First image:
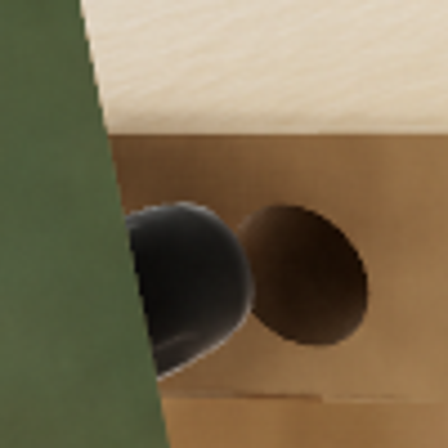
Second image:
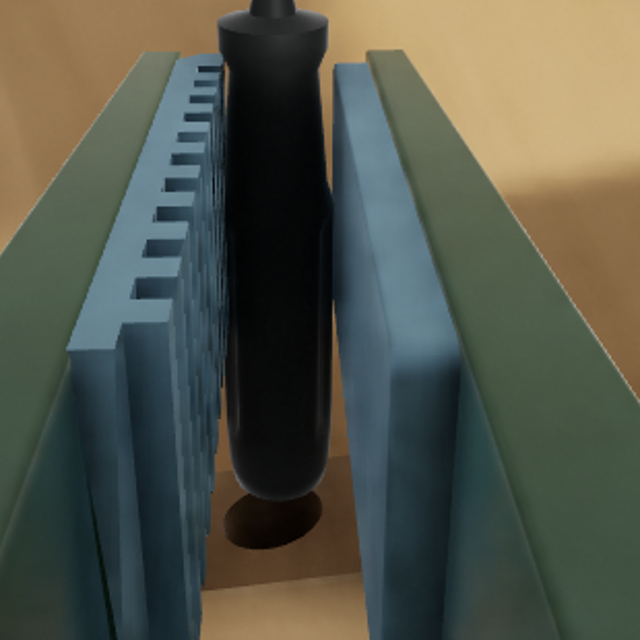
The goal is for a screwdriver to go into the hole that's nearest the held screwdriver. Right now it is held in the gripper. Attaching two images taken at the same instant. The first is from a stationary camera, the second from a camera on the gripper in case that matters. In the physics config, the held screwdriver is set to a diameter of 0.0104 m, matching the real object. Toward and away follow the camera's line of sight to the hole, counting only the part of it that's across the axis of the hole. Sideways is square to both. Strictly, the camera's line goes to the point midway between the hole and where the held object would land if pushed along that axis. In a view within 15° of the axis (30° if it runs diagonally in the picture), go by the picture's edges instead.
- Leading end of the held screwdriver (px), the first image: (209, 267)
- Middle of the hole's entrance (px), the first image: (299, 277)
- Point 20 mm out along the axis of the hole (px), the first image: (167, 412)
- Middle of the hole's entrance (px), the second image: (272, 515)
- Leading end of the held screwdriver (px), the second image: (280, 475)
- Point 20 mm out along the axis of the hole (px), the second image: (238, 347)
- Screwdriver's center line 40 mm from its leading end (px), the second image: (273, 106)
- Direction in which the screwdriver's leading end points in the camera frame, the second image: [0.00, 0.93, 0.38]
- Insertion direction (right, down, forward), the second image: [0.17, 0.96, 0.22]
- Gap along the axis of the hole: 7.3 mm
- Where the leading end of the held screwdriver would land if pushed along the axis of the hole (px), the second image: (292, 537)
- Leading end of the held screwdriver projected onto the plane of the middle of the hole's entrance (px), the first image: (256, 222)
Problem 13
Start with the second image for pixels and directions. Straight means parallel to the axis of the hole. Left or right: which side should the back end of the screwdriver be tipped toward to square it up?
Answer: Left
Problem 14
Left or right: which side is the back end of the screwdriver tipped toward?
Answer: Right
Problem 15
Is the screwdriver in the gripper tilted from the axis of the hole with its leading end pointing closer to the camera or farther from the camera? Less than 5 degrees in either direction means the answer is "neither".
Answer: Farther
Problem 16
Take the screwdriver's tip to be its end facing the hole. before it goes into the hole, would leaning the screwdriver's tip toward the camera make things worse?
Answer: no
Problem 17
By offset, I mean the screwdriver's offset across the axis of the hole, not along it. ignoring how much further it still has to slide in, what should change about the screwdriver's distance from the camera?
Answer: make it farther
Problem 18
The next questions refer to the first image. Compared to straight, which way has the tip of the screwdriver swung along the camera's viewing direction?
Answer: Toward the camera
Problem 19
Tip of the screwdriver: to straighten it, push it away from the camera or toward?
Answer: Away
